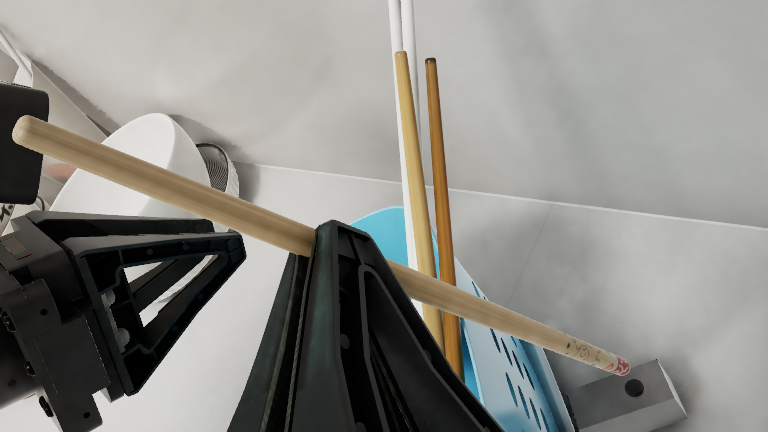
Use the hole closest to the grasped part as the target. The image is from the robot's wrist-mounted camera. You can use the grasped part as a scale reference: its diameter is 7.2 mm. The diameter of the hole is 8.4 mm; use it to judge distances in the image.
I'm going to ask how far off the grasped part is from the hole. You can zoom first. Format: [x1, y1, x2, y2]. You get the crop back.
[570, 310, 690, 430]
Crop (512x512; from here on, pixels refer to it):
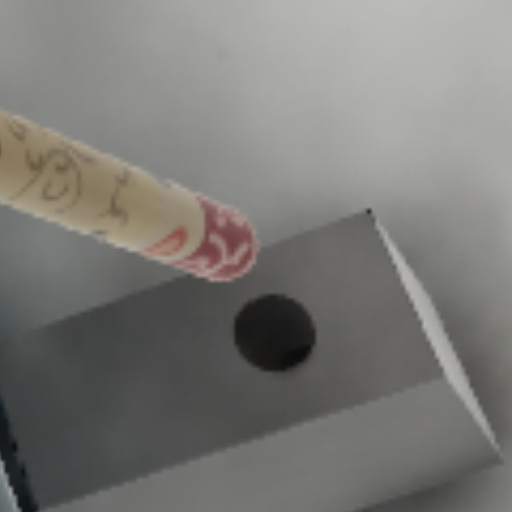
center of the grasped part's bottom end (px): (224, 245)
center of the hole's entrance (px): (274, 332)
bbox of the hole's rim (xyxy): [233, 294, 315, 371]
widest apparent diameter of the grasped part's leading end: 76 px
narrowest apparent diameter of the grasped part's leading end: 72 px
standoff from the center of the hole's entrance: 29.7 mm
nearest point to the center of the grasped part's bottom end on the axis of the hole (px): (195, 233)
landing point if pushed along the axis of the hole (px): (302, 345)

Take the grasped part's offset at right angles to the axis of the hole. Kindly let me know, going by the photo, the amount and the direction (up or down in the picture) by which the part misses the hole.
Down, 1.9 mm

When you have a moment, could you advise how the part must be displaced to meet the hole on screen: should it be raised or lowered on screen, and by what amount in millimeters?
Raised, 1.9 mm

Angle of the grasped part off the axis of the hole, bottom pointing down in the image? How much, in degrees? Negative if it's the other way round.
-11

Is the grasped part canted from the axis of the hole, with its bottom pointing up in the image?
yes
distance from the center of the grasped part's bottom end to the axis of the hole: 3.1 mm
